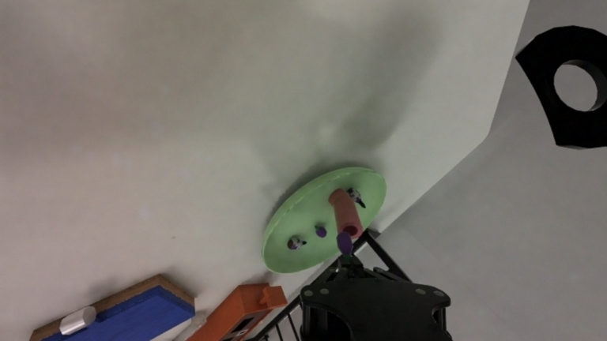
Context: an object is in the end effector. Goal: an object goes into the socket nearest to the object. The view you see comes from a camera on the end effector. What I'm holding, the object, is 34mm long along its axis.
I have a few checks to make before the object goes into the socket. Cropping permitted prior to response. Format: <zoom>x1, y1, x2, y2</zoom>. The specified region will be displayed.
<zoom>280, 200, 380, 300</zoom>
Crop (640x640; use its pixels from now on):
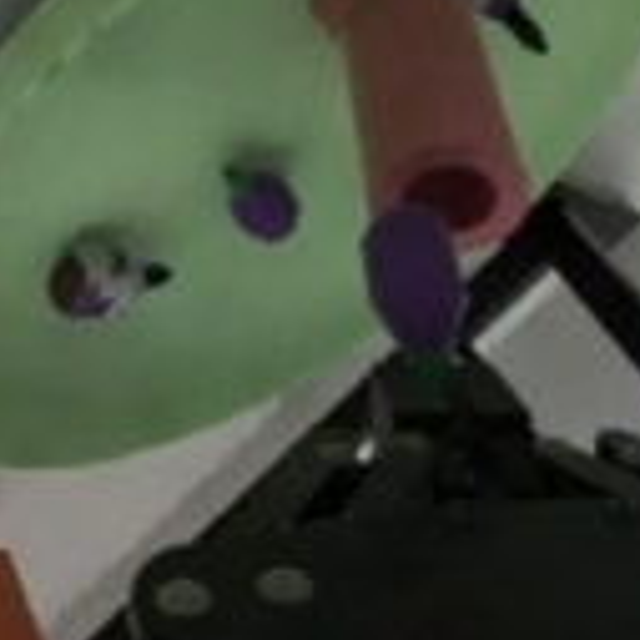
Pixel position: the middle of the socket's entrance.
(449, 201)
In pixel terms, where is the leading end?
(402, 222)
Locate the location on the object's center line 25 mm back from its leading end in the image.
(431, 369)
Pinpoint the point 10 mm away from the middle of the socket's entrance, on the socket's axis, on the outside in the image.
(460, 246)
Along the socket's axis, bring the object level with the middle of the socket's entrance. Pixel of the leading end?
(392, 172)
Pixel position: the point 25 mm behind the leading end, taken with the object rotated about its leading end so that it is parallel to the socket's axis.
(428, 356)
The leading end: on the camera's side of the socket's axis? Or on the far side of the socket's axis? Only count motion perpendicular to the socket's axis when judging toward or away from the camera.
camera's side
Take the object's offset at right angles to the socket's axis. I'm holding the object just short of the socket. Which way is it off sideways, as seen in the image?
Left.
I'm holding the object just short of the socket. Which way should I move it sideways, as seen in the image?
Right.
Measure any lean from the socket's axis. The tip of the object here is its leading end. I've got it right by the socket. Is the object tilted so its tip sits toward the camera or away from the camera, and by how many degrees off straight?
Tip toward the camera, 7°
